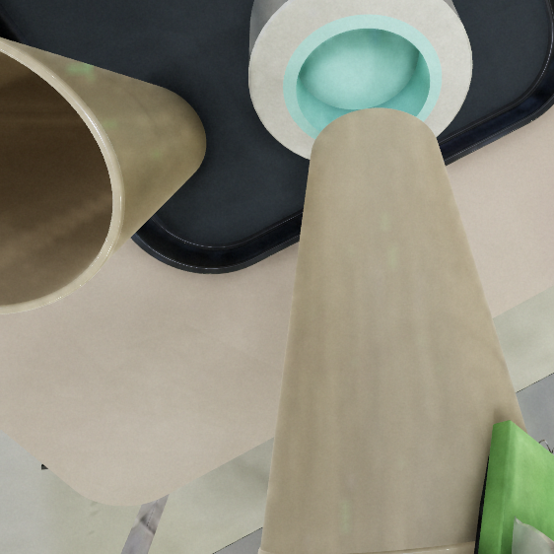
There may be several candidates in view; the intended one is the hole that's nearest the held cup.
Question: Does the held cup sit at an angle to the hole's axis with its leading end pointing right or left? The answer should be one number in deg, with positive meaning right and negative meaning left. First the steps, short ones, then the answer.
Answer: Leading end at (375, 155)
50 mm back along its center line: (381, 236)
If it were straight, that would be at (391, 236)
The difference has a component of 9.0 px left
At about 2.19 px/mm, that's 9.0 / 2.19 = 4.1 mm
Its back end leans asin(4.1 / 50) = 5° that way, so its leading end points right
Final answer: 5
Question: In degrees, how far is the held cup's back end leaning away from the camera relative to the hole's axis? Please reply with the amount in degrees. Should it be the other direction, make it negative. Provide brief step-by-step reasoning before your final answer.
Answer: If it were straight, the held cup would be seen about 47° from end-on
It's seen about 46° from end-on
Its back end leans 47 - 46 = 1° toward the camera, so its leading end points away from the camera
Final answer: -1
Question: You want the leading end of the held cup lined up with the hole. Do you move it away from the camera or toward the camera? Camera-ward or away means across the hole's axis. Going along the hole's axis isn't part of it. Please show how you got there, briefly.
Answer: Leading end at (375, 155), hole at (364, 93)
Gap along the axis ≈ 32.7 mm
Pushed straight in, it lands at (367, 113)
Its miss has a component of 20.0 px away from the camera
Scale that way ≈ 1.46 px/mm
Offset = 20.0 / 1.46 = 13.7 mm
Final answer: Toward
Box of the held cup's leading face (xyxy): [313, 105, 436, 194]
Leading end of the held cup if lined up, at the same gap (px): (373, 136)
